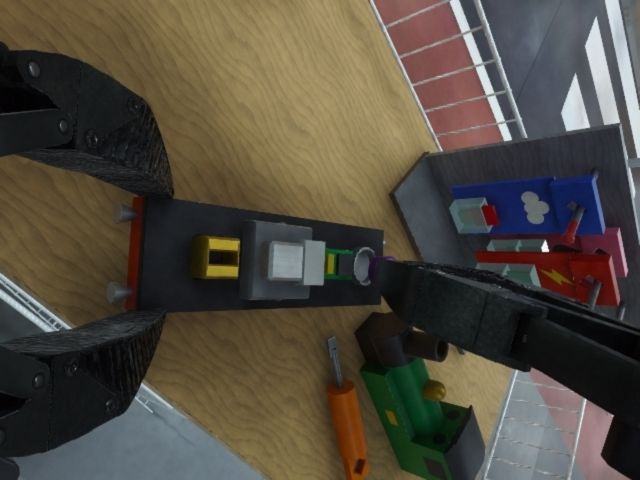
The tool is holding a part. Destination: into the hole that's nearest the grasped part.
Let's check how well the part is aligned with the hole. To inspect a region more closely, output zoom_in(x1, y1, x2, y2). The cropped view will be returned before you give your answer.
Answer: zoom_in(330, 220, 430, 320)
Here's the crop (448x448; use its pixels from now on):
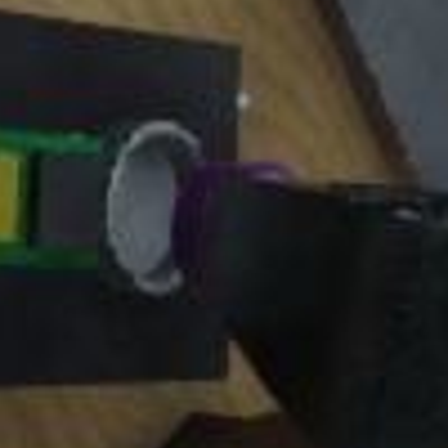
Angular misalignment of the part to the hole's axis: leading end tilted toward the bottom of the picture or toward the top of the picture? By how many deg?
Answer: 0.5° down
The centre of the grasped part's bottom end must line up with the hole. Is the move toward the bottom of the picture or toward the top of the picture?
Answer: up
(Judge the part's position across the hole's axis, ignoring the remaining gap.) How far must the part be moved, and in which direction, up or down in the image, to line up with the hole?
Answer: 2.8 mm up
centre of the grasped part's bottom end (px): (211, 230)
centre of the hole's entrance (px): (162, 207)
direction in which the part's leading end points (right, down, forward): [-0.70, 0.02, 0.72]
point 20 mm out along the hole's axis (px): (286, 212)
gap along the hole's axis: 0.0068 m
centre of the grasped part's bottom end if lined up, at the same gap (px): (203, 209)
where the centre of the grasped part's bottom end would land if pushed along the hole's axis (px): (170, 228)
